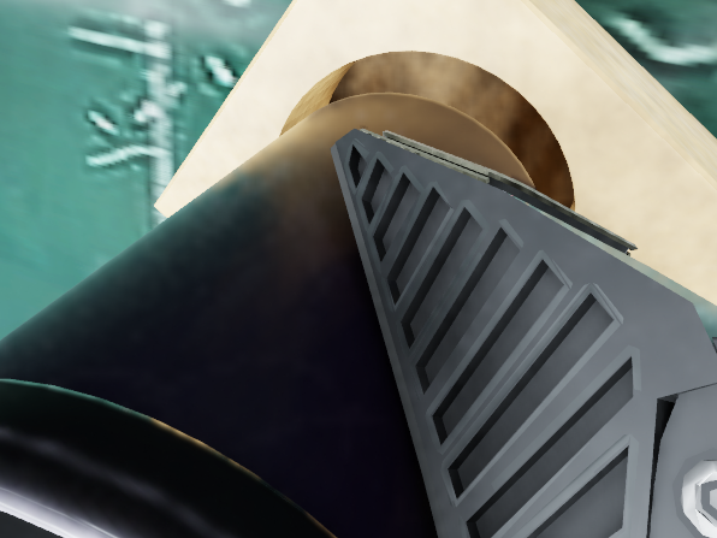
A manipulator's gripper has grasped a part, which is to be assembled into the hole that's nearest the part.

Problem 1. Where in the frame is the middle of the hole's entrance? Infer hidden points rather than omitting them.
(412, 210)
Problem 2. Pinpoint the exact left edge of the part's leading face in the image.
(261, 218)
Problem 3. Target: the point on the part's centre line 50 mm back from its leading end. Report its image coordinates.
(301, 389)
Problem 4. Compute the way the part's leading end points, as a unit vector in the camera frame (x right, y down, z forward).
[0.32, -0.45, 0.84]
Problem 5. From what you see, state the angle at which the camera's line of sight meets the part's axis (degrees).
30.7°
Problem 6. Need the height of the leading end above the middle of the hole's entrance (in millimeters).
2.1 mm
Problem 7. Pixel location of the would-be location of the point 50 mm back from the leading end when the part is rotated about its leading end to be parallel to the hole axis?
(301, 386)
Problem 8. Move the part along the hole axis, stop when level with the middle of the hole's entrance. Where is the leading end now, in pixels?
(398, 234)
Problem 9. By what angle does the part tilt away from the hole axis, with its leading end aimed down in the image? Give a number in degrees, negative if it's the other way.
-0.6
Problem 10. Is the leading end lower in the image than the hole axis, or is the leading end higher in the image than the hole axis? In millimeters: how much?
Lower, 5.9 mm
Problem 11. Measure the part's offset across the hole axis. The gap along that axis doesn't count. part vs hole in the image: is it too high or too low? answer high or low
low
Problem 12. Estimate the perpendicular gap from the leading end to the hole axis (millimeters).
6.5 mm
